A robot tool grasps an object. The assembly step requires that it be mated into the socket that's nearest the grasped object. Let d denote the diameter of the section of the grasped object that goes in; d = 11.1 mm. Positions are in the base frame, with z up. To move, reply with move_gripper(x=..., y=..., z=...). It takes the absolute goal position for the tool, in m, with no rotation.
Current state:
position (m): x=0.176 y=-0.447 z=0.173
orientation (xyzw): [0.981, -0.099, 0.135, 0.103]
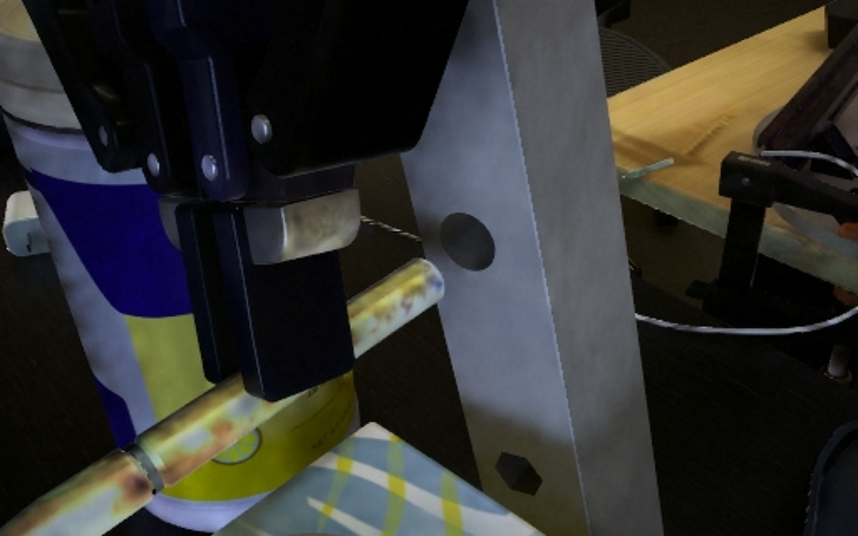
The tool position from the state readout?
x=0.176 y=-0.447 z=0.173
